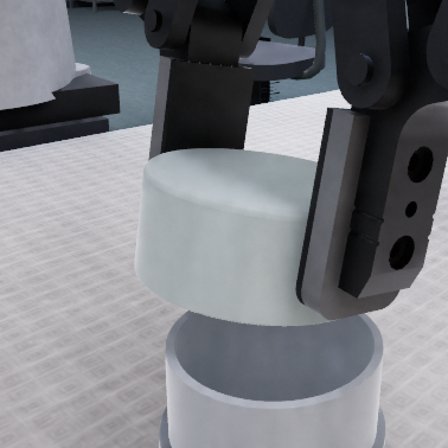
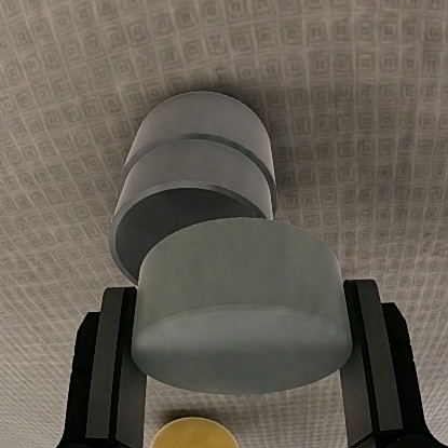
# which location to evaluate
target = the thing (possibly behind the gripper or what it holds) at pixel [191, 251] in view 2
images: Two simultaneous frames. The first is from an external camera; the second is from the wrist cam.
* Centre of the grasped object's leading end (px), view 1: (255, 273)
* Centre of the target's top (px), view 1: (276, 338)
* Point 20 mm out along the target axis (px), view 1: (278, 251)
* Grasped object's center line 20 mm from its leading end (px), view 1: (268, 186)
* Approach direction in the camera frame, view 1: [-0.05, 0.93, 0.35]
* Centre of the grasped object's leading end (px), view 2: (240, 283)
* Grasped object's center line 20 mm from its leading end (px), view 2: (241, 355)
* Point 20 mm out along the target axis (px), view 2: (185, 310)
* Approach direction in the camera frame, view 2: [-0.01, -0.79, 0.61]
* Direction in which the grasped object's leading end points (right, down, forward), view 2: [-0.02, -0.88, 0.48]
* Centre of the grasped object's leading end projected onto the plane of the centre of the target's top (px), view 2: (239, 260)
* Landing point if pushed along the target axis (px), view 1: (255, 307)

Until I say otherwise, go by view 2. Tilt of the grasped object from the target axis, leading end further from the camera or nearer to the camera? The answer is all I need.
Nearer

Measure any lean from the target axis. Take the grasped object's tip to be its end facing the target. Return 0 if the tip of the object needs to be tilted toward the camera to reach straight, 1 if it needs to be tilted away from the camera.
1

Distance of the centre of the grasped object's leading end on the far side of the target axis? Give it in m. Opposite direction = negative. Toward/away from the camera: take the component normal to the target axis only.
0.003

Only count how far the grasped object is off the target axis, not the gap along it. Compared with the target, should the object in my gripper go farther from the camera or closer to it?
It should go closer to the camera.

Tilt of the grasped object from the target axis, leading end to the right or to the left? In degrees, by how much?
Left, 1 degree

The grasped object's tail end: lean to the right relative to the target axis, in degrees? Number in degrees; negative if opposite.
1

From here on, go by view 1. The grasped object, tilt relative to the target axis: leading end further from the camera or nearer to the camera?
Nearer

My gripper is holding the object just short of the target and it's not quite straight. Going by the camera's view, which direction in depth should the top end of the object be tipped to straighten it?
Toward the camera
